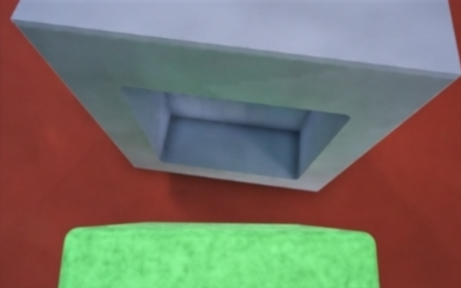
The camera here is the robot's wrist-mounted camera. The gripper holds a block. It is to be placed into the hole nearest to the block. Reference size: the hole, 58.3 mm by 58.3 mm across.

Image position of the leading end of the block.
(222, 225)

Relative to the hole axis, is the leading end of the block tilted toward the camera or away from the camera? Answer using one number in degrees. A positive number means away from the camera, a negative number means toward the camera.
-9

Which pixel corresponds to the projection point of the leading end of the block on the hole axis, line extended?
(219, 229)

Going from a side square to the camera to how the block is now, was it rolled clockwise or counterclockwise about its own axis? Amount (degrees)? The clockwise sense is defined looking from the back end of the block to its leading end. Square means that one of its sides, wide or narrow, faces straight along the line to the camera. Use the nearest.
0°

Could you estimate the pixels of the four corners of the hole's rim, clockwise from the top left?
(117, 85), (353, 115), (297, 180), (160, 162)

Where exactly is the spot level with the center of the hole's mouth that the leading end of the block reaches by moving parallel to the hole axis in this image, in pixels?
(234, 133)

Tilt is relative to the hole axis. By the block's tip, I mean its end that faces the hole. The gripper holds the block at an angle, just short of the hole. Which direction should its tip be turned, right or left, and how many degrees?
Right, 7 degrees

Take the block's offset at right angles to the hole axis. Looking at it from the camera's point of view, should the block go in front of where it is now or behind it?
behind

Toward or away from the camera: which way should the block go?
Away from the camera

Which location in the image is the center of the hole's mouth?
(230, 145)

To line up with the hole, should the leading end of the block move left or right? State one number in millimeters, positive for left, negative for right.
0.8

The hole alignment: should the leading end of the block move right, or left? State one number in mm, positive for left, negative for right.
0.8
